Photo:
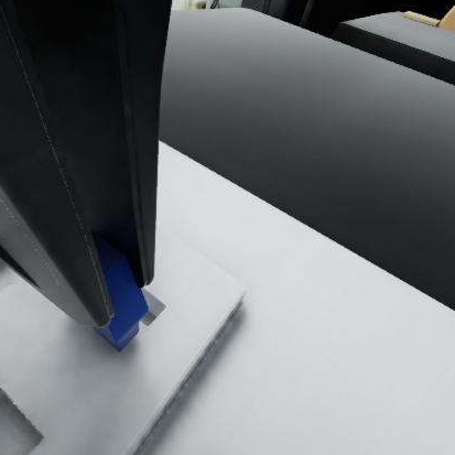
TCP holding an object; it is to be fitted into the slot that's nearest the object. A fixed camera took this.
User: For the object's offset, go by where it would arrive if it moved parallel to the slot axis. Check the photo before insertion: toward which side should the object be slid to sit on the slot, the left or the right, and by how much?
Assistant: The right, 7.2 mm
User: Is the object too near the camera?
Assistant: Yes
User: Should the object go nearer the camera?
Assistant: No
